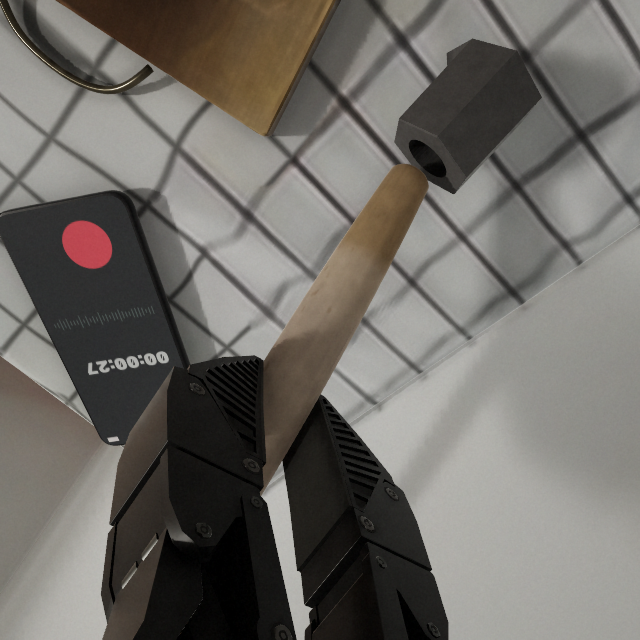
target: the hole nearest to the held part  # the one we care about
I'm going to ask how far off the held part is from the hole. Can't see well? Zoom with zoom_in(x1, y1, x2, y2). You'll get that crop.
zoom_in(280, 90, 490, 300)
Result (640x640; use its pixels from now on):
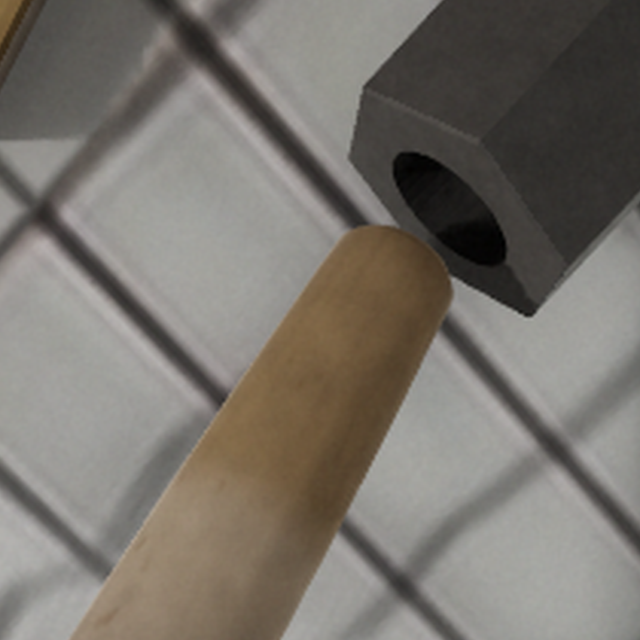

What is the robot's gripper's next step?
Swing the held part's tail end 11.3° left and 12.1° farther from the camera, pivoting on its leading end. Then guide it straight in.
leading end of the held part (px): (403, 256)
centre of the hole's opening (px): (448, 210)
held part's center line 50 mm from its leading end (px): (227, 553)
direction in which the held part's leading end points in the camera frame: [0.51, -0.85, 0.15]
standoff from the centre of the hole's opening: 0.88 cm
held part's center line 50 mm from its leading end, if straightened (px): (159, 518)
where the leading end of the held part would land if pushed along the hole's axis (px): (447, 209)
